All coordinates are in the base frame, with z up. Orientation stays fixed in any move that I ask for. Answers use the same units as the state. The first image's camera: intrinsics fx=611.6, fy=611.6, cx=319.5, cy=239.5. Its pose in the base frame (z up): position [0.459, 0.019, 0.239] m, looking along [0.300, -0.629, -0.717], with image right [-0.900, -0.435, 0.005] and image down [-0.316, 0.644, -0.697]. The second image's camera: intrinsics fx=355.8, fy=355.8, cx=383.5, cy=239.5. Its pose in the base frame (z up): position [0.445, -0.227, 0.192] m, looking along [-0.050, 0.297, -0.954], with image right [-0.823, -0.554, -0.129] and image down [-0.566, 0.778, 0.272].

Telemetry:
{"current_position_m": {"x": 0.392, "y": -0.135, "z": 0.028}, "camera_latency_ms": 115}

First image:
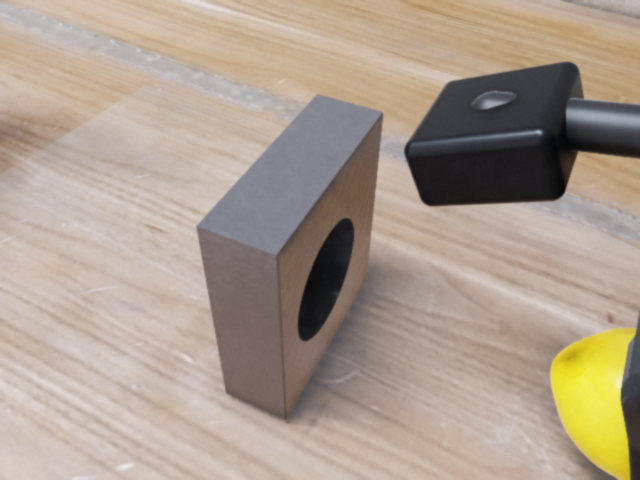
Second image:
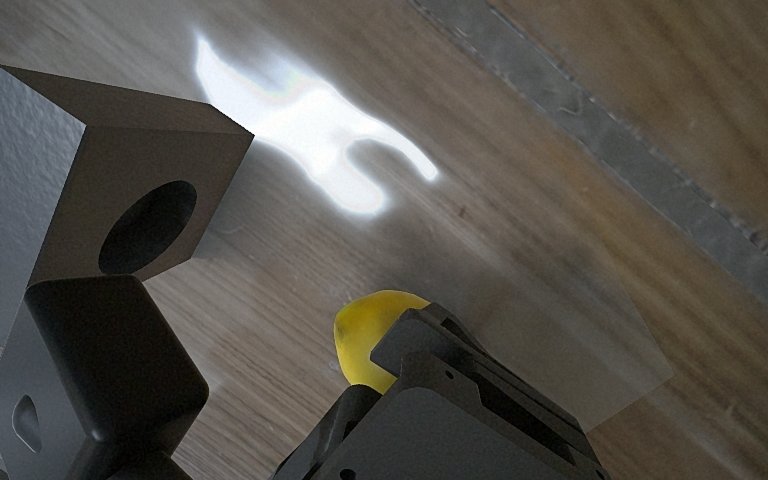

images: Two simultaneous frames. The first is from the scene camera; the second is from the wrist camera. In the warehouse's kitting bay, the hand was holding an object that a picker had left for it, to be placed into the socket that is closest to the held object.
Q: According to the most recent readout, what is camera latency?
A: 115 ms
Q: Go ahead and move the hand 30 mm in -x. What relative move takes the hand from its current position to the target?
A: {"x": -0.030, "y": 0.000, "z": 0.000}
